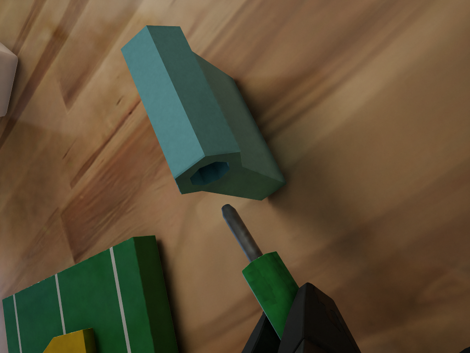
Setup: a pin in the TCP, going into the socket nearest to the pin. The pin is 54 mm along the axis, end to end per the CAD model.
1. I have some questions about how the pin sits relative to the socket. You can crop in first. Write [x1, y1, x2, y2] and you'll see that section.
[60, 60, 320, 320]
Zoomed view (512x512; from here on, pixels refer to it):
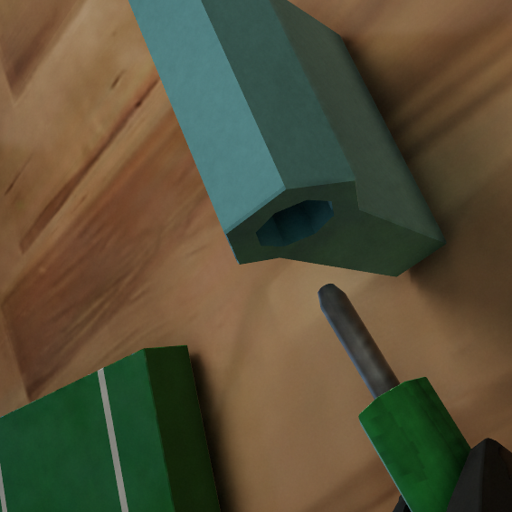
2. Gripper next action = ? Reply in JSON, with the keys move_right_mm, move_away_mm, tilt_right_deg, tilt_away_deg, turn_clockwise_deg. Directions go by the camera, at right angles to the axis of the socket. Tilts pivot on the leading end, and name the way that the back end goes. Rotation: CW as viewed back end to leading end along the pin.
{"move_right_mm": -0.1, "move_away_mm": -9.9, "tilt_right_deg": -6, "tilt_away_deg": 0, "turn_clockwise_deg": 0}
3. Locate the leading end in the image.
(324, 287)
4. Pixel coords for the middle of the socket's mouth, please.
(295, 223)
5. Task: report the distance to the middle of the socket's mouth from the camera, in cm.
17.3 cm
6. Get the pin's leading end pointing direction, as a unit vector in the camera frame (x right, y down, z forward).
[-0.49, -0.78, 0.40]
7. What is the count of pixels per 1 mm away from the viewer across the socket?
2.5
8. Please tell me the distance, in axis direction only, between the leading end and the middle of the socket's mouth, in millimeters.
9.0
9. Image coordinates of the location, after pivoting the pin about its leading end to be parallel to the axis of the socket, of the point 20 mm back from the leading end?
(370, 389)
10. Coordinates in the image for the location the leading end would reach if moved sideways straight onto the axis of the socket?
(315, 268)
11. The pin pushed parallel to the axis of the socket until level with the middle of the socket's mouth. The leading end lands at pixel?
(305, 244)
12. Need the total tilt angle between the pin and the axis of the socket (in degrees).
6
